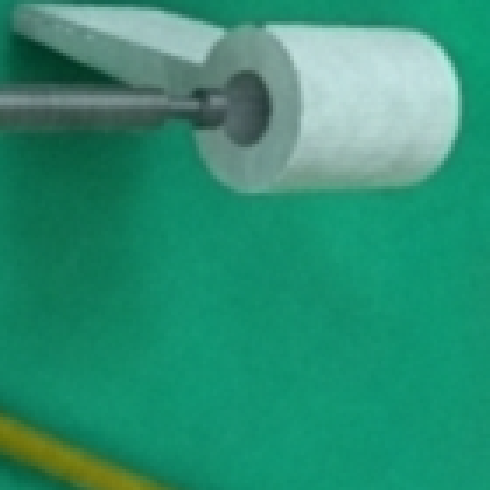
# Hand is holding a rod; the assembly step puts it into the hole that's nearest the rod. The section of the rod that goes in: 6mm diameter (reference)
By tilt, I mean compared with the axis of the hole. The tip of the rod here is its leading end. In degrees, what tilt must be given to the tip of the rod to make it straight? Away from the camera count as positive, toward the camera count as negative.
+7.1°
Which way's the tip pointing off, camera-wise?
Toward the camera.
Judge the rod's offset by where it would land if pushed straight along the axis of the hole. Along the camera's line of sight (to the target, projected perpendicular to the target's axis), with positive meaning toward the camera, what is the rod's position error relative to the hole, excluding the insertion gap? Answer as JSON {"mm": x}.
{"mm": 1.7}
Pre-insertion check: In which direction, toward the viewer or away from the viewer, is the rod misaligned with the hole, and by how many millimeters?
Toward the viewer, 1.7 mm
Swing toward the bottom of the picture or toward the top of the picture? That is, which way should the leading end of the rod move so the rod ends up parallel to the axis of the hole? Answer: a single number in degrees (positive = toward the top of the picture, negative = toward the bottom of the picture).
0.3
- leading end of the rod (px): (219, 108)
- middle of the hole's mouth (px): (245, 108)
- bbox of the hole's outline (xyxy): [220, 69, 271, 147]
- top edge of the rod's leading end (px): (220, 87)
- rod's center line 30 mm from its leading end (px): (30, 107)
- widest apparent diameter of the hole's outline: 78 px
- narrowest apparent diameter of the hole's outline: 51 px
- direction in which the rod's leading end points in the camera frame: [0.89, -0.05, 0.45]
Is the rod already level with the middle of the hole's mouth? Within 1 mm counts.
no
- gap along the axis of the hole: 6.3 mm
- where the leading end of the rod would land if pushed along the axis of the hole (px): (253, 108)
